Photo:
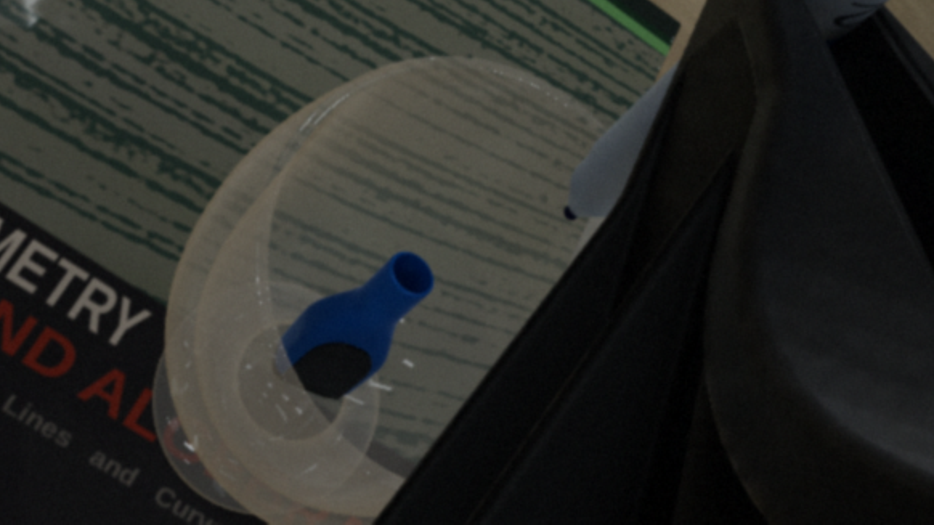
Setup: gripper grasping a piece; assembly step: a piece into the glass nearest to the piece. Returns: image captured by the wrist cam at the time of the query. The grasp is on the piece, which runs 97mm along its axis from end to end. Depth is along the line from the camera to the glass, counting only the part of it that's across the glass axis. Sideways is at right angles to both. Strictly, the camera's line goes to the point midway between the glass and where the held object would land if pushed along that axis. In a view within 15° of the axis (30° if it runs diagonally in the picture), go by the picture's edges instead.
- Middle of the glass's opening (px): (482, 269)
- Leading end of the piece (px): (569, 214)
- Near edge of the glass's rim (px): (298, 378)
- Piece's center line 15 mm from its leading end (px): (604, 183)
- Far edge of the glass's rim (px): (633, 178)
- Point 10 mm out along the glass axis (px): (507, 254)
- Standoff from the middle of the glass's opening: 30.4 mm
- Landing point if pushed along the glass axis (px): (487, 263)
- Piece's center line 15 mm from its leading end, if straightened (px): (617, 185)
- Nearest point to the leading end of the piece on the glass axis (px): (564, 220)

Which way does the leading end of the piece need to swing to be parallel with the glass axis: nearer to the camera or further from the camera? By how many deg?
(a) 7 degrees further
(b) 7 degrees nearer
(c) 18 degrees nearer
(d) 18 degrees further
b

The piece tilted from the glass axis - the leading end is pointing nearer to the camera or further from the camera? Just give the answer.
Further

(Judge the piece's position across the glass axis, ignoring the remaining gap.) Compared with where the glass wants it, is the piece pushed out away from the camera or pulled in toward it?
Pushed out

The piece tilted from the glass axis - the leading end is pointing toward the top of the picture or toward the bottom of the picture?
Down
